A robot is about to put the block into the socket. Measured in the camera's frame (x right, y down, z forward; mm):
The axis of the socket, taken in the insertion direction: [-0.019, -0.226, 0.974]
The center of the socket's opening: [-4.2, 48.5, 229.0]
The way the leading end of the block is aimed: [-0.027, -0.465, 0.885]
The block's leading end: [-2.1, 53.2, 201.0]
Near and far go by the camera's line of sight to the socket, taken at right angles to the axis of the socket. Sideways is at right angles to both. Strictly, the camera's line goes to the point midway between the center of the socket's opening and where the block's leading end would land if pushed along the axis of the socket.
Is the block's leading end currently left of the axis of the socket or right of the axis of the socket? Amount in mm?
1.6 mm right

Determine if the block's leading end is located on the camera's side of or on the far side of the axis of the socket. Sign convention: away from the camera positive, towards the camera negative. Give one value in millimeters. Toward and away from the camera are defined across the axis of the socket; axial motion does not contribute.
-1.7

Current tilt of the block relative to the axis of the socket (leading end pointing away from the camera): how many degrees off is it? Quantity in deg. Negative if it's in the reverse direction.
-15
